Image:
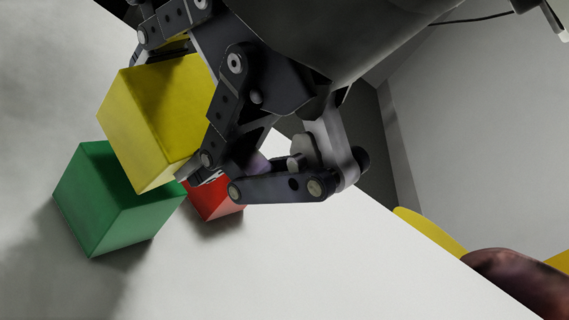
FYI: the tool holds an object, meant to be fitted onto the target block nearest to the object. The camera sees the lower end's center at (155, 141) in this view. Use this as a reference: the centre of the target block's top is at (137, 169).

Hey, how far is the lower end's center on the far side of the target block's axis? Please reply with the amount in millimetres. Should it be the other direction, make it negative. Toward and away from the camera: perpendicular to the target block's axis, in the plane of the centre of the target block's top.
+0.3
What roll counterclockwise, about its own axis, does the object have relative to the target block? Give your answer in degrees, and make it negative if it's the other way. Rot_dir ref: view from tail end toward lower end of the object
+5
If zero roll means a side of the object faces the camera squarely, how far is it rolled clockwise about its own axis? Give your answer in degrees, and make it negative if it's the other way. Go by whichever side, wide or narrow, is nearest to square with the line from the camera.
+26
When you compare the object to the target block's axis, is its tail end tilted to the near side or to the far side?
near side
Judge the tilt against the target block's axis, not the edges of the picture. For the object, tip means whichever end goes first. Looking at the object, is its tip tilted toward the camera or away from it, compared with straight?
away
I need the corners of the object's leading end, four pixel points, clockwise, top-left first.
(94, 115), (172, 93), (210, 164), (137, 196)
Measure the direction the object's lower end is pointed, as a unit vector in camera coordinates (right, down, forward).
[-0.56, 0.35, 0.76]
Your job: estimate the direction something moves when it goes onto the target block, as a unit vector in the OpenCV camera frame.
[-0.59, 0.65, 0.48]
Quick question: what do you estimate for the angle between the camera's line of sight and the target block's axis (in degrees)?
49
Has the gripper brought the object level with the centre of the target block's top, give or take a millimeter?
no
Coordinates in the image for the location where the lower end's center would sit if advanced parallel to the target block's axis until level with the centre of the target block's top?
(137, 168)
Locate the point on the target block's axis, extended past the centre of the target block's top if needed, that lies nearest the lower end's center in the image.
(155, 141)
